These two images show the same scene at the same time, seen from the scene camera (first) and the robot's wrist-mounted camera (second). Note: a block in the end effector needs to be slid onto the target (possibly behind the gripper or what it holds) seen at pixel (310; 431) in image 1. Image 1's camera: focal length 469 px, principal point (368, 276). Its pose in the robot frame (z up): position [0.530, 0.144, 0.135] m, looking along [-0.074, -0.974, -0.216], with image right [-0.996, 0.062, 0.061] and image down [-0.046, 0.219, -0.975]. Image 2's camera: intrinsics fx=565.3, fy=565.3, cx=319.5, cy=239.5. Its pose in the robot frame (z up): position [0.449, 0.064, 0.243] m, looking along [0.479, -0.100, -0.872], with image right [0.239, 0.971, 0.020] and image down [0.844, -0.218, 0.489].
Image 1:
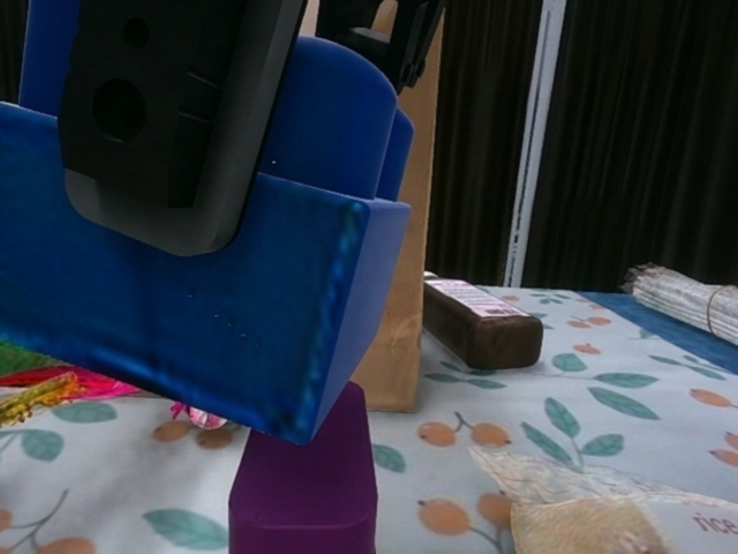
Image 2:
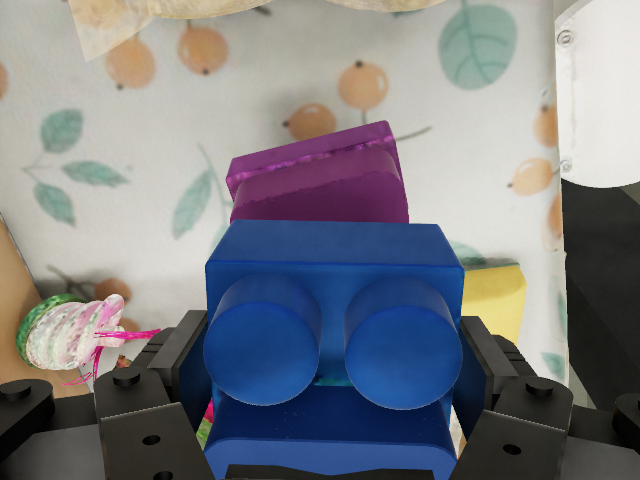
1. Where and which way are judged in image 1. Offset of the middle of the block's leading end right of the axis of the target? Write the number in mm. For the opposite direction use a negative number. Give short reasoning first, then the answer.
Leading end at (217, 329), target at (310, 431)
Gap along the axis ≈ 23.4 mm
Pushed straight on, it lands at (218, 426)
Its miss has a component of 92.7 px left
Scale that way ≈ 4.5 px/mm
Offset = 92.7 / 4.5 = 20.6 mm
Final answer: -20.6
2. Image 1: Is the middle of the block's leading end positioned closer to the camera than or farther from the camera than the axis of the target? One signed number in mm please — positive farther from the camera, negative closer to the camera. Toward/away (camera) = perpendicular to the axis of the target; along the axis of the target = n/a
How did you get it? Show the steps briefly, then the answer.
Image 1: leading end at (217, 329), target at (310, 431)
Image 2: leading end at (333, 316), target at (319, 223)
Let g be the gap along the axis, d the offset away from image 1's camera, and s the offset to the right in image 1
s ≈ -20.6 mm
In image 1 it looks 21.1 mm out along the axis: 0.86 g + 0.51 d + 0.05 s = 21.1
In image 2 it looks 3.0 mm across the axis (right is positive): -0.94 d - 0.34 s = 3.0
Solving: g = 23.2 mm, d = 4.3 mm
Final answer: 4.3
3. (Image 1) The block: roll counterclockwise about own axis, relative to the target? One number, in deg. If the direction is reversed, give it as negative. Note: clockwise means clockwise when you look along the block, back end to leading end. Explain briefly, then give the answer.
Across its leading end, its midline runs from (91, 288) to (353, 373)
Matched to the target, that would run from (66, 296) to (356, 359)
So it's rolled about 15° clockwise
Final answer: -15
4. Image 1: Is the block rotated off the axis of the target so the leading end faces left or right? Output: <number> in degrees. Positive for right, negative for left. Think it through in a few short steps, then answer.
Leading end at (217, 329)
10 mm back along its center line: (226, 285)
If it were straight, that would be at (216, 284)
The difference has a component of 9.6 px right
At about 4.91 px/mm, that's 9.6 / 4.91 = 2.0 mm
Its back end leans asin(2.0 / 10) = 12° that way, so its leading end points left
Final answer: -12
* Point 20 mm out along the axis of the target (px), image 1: (313, 349)
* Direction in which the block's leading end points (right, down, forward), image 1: [-0.25, 0.95, 0.19]
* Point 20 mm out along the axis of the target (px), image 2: (321, 254)
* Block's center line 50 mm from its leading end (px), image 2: (330, 412)
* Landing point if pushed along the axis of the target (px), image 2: (330, 275)
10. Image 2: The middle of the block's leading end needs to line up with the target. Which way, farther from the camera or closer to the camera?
Closer
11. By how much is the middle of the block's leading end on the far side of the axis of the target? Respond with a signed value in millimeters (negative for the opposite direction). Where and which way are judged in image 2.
20.9
